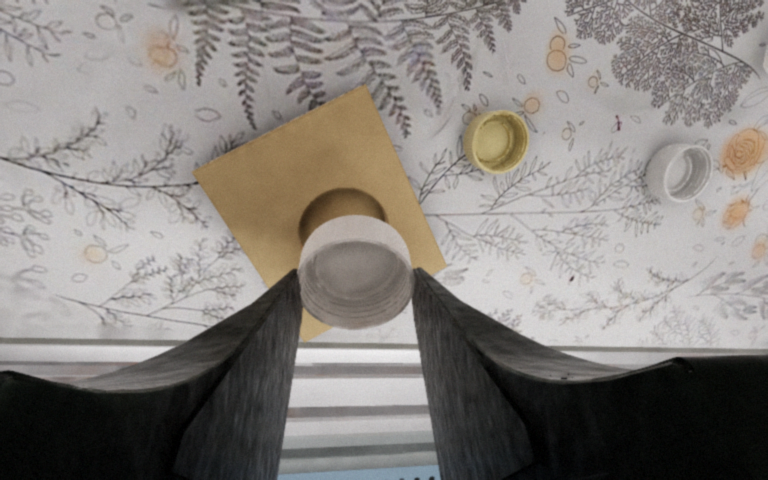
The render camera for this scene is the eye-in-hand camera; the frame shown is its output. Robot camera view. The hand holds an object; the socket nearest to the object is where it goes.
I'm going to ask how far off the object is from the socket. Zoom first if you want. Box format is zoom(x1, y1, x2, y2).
zoom(230, 150, 420, 340)
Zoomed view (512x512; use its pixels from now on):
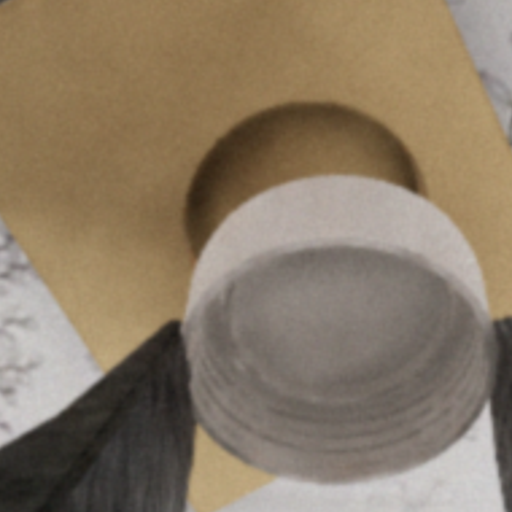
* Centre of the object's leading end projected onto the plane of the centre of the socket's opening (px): [310, 227]
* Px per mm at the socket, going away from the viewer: 5.7
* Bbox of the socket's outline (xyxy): [183, 101, 429, 338]
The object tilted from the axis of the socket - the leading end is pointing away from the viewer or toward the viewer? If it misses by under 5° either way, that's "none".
Toward
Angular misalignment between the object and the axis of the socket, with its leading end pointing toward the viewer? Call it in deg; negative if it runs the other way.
12
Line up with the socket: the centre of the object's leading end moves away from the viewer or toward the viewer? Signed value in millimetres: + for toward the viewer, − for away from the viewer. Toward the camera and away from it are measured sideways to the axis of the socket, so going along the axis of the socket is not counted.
0.6
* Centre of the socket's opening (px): [309, 224]
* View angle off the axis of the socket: 18°
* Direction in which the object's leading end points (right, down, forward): [-0.07, -0.55, 0.83]
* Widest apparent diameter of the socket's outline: 248 px
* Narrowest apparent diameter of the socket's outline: 235 px
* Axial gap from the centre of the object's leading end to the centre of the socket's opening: 32.7 mm
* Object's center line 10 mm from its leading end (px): [338, 339]
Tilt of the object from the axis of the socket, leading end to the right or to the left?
Right
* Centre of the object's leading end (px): [338, 294]
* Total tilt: 17°
